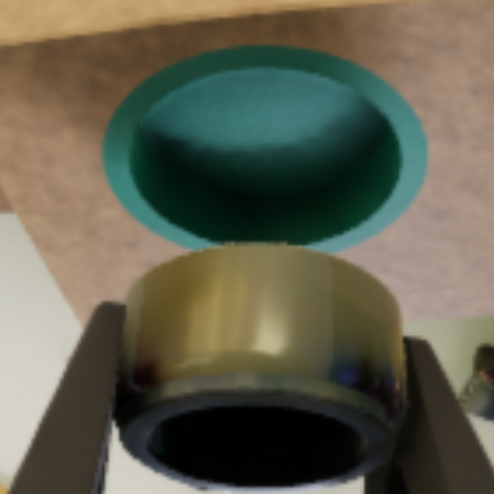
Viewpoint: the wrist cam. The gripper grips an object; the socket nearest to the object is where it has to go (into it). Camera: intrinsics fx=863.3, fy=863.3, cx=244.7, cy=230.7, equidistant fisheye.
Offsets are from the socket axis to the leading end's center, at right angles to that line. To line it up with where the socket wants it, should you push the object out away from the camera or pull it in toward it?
Pull in
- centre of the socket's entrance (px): (265,169)
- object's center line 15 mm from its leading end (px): (257,428)
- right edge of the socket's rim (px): (401,171)
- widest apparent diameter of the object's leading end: 279 px
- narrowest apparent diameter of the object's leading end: 144 px
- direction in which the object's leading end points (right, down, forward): [0.04, -0.80, 0.59]
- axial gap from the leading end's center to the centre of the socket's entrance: 20.3 mm
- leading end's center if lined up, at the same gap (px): (263,296)
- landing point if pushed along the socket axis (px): (263,195)
